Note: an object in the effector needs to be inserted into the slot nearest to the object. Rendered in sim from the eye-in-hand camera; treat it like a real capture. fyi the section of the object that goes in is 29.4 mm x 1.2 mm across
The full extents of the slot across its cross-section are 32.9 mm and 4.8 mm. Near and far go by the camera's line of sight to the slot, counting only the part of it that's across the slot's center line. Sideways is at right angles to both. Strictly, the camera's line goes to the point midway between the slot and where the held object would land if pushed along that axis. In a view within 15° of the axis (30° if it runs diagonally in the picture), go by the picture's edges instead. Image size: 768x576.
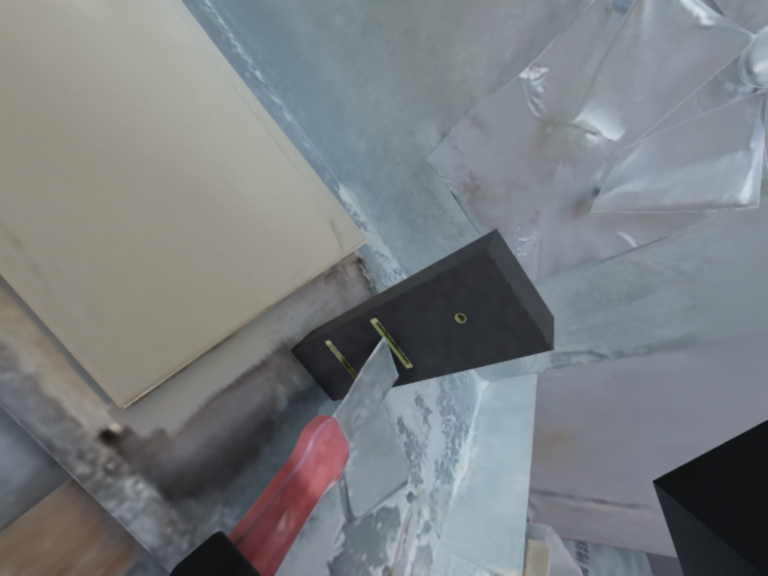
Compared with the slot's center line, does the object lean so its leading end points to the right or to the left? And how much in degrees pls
1 degree right

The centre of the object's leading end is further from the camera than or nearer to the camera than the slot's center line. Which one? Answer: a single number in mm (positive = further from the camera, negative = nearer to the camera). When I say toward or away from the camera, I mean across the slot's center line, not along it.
2.9

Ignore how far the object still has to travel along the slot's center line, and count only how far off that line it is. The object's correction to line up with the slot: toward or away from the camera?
Toward

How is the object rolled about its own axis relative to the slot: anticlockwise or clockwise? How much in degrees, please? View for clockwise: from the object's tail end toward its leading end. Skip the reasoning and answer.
22 degrees clockwise

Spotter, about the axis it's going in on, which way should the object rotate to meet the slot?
Counterclockwise
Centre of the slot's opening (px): (391, 343)
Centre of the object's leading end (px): (391, 356)
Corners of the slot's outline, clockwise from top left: (372, 324), (378, 321), (410, 363), (404, 365)
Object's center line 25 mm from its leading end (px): (370, 386)
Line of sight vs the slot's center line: 48 degrees
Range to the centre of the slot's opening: 18.1 cm
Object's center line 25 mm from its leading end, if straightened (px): (371, 387)
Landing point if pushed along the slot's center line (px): (395, 350)
